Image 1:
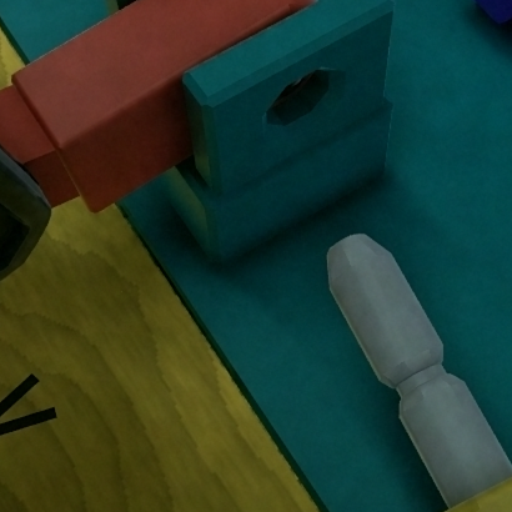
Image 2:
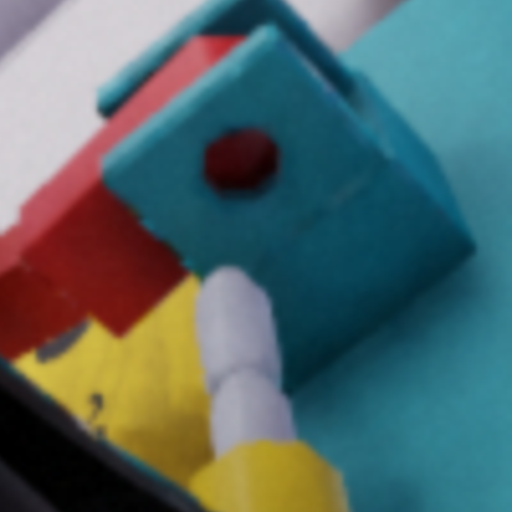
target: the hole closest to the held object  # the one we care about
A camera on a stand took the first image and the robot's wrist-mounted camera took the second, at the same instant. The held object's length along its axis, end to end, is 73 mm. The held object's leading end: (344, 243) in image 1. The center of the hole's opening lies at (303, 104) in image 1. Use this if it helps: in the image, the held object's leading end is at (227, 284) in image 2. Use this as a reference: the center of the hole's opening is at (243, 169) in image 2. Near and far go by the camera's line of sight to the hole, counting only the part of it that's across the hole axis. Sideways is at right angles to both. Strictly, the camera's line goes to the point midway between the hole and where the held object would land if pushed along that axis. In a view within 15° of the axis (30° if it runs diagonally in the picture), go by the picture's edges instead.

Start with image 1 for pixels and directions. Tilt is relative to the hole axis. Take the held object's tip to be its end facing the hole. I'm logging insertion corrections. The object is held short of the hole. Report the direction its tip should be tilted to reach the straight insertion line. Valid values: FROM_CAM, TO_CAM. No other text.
FROM_CAM
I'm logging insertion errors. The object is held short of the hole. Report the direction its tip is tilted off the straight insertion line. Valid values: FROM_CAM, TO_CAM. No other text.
TO_CAM
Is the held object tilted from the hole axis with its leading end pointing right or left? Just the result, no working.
right
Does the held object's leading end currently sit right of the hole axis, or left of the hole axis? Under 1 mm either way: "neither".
left
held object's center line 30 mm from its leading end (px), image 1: (468, 466)
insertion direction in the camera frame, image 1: [-0.50, -0.75, 0.42]
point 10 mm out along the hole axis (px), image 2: (251, 206)
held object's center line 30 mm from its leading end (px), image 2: (258, 465)
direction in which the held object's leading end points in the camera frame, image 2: [-0.11, -0.55, 0.83]
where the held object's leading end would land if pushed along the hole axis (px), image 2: (214, 210)
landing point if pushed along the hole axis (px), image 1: (263, 134)
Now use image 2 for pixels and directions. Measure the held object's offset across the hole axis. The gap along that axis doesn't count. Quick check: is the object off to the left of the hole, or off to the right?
It's off to the left.
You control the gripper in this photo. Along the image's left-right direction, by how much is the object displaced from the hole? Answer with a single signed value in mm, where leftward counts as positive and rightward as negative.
+4.4 mm
